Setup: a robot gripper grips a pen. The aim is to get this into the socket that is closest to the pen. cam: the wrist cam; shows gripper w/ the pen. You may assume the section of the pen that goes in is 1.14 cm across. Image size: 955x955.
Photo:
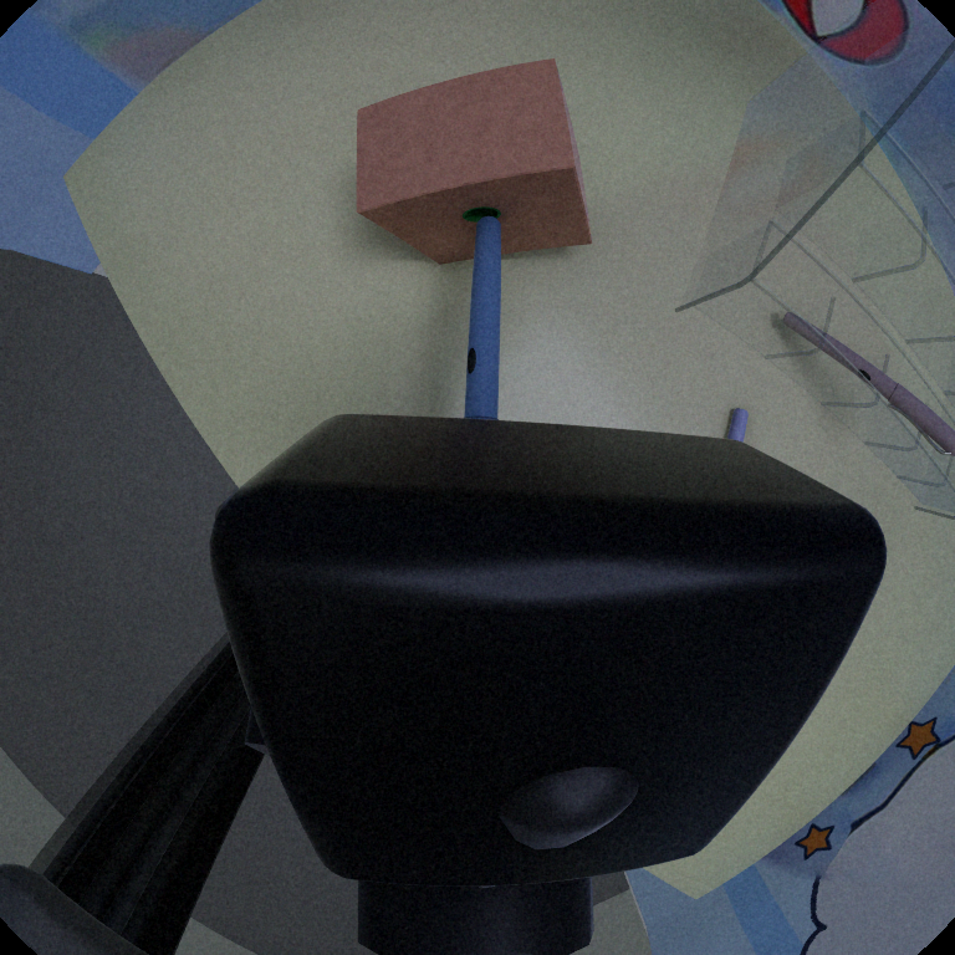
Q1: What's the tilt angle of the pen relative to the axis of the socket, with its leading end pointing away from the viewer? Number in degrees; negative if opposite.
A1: 12

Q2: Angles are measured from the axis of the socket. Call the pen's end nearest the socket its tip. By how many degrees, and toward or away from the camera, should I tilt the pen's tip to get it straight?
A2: 12 degrees, toward the camera.

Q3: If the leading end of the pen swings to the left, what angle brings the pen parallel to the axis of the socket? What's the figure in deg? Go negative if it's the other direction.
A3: 6

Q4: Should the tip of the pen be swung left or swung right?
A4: It should be swung left.

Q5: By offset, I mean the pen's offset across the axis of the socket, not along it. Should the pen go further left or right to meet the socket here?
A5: left

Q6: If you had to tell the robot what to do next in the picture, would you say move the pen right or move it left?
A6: I'd say move it left.
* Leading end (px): (488, 221)
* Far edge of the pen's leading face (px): (489, 227)
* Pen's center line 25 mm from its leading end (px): (486, 271)
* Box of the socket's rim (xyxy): [465, 208, 497, 221]
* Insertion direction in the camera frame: [-0.07, -0.98, -0.16]
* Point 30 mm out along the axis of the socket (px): (487, 281)
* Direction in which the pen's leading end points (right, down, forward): [0.04, -1.00, 0.04]
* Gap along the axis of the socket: 0.0024 m
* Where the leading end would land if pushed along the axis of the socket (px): (488, 216)
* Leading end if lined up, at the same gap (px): (482, 219)
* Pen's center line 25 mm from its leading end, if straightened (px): (493, 276)
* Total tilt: 13°
